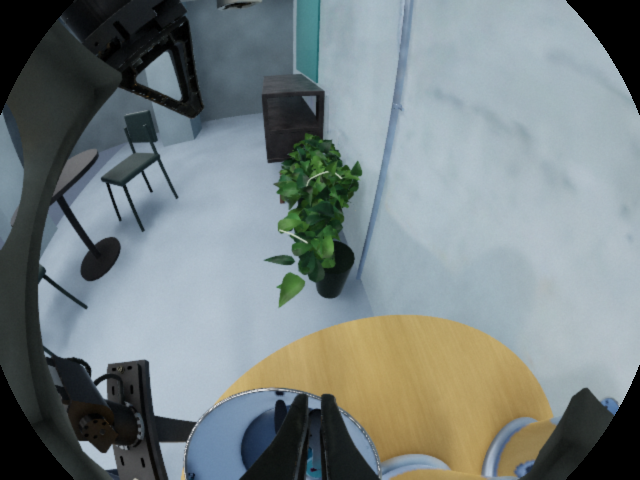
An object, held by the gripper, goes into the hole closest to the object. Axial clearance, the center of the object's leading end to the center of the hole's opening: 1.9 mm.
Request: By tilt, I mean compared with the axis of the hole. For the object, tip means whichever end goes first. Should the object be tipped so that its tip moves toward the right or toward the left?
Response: Its tip should move toward the left.

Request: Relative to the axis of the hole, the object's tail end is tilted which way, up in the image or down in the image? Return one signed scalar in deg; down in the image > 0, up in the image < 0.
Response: -4.2

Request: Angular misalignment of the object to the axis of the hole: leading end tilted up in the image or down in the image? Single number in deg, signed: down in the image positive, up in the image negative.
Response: 4.2
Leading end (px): (319, 467)
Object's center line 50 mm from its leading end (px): (319, 457)
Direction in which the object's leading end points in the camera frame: [0.00, 0.91, 0.42]
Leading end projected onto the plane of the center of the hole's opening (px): (319, 467)
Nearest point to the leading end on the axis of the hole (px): (317, 467)
